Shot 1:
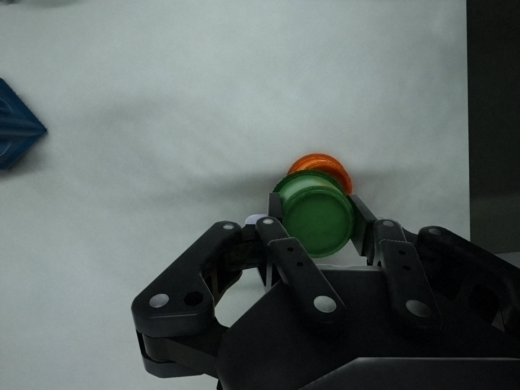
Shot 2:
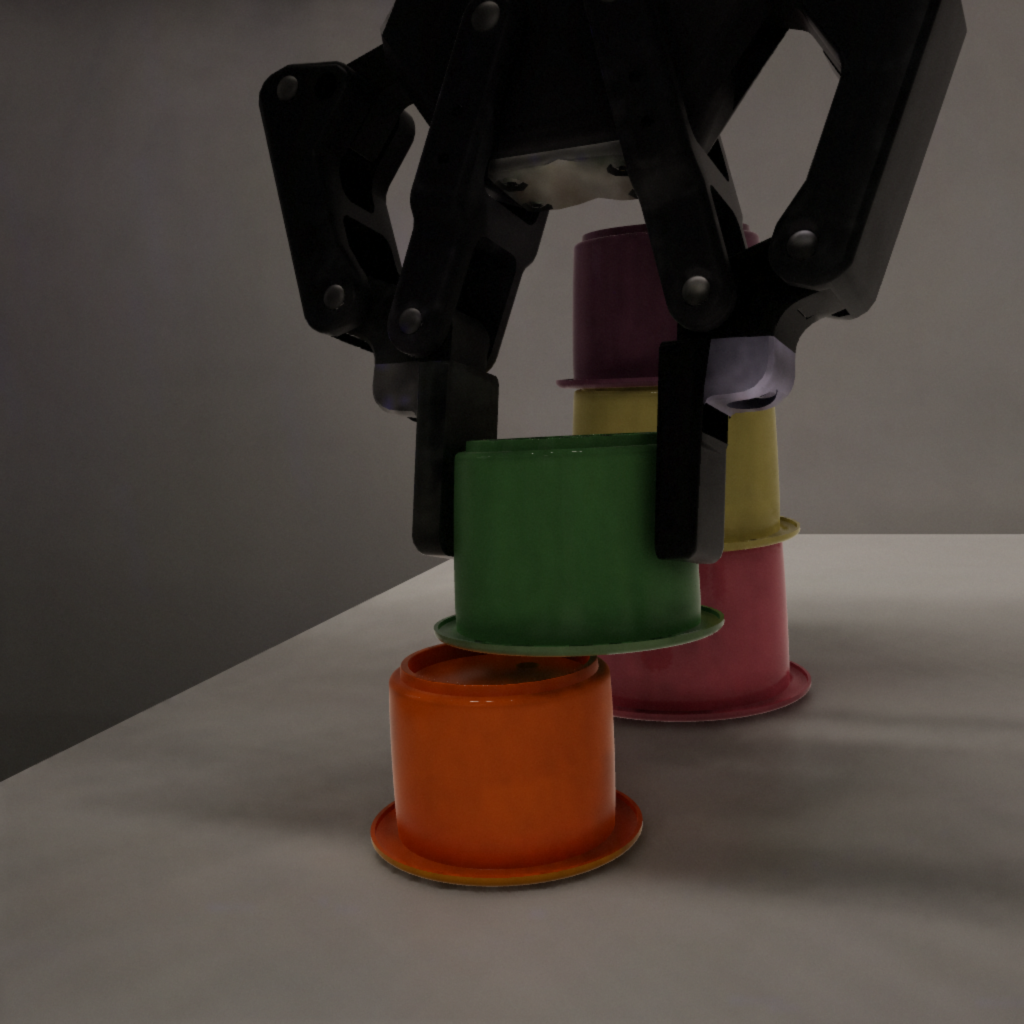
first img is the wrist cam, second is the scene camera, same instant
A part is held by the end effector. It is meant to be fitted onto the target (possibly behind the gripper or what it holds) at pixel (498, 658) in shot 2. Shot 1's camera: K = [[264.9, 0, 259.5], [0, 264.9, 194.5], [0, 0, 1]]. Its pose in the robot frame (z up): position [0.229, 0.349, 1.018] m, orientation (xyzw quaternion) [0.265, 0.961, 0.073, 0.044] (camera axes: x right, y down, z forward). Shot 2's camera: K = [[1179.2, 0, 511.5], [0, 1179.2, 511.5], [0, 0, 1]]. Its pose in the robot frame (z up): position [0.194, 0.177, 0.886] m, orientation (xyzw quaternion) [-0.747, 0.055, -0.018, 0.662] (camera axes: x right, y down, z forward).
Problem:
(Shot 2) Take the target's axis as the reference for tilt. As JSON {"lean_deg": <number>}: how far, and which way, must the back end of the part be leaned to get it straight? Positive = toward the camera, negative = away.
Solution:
{"lean_deg": 3}

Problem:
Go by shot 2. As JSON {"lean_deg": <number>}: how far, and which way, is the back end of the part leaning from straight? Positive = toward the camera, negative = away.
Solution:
{"lean_deg": -3}

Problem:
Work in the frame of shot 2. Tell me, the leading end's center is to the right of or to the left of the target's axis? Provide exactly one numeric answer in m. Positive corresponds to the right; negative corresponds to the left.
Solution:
0.0152

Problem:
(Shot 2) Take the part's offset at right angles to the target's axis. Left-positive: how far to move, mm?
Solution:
15.2 mm

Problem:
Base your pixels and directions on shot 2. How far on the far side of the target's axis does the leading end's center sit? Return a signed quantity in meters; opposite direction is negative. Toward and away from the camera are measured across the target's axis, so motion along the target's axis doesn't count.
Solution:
0.0061

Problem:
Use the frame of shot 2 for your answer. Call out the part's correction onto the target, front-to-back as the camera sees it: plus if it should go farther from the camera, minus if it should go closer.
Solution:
-6.1 mm
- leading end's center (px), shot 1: [307, 207]
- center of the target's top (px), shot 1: [323, 190]
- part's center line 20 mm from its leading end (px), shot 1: [312, 216]
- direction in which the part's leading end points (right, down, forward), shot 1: [0.02, -0.21, 0.98]
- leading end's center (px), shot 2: [578, 630]
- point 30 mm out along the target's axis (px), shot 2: [491, 498]
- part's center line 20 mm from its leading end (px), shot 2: [573, 525]
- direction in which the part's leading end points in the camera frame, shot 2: [0.05, 1.00, 0.07]
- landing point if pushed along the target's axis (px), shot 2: [579, 647]
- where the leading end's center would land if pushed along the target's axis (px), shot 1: [306, 206]

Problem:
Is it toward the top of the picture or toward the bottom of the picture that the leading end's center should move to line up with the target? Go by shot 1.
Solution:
up

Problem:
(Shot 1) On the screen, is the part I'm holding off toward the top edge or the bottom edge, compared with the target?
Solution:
bottom
